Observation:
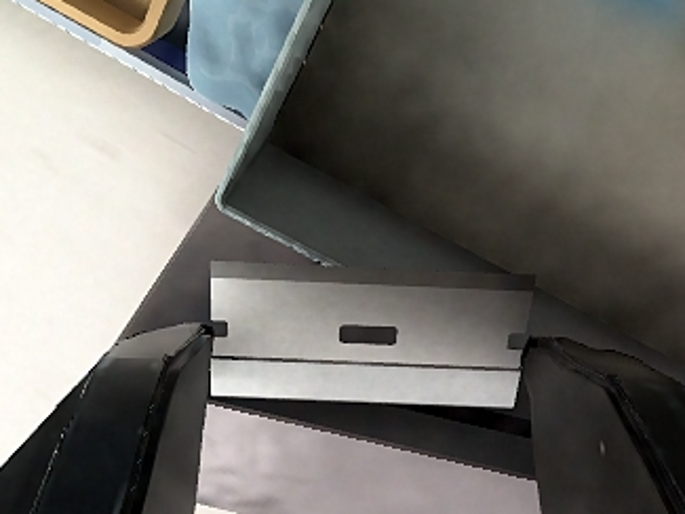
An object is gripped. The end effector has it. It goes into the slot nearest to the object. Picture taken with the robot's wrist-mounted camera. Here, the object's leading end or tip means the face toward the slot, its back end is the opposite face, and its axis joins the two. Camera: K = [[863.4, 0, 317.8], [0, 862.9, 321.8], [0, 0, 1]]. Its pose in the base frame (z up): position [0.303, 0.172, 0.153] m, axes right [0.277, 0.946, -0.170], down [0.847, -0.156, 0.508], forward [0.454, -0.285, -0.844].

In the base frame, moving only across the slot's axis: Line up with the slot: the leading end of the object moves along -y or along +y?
+y
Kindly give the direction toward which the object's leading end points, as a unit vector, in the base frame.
[0.95, -0.32, 0.01]
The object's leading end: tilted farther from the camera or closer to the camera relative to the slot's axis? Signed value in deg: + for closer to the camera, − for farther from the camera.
0
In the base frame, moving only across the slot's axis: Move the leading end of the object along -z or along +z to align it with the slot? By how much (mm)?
7.1 mm -z
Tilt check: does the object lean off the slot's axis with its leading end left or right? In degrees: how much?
7 deg right
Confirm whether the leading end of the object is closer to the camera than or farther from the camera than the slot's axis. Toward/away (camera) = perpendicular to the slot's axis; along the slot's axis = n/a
closer
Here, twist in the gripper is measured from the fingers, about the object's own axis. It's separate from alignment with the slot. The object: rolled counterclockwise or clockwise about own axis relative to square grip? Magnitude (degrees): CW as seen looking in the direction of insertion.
1 deg counterclockwise
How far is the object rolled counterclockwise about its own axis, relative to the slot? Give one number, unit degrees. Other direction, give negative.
+8
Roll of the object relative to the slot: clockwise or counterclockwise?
counterclockwise
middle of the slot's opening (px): [475, 416]
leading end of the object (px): [362, 401]
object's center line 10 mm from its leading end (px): [368, 335]
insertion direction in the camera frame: [-0.17, 0.83, 0.53]
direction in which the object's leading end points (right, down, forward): [-0.05, 0.86, 0.51]
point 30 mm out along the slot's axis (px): [542, 222]
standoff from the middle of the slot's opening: 3.3 mm
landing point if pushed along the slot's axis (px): [357, 420]
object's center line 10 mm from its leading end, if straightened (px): [378, 338]
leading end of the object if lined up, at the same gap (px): [481, 397]
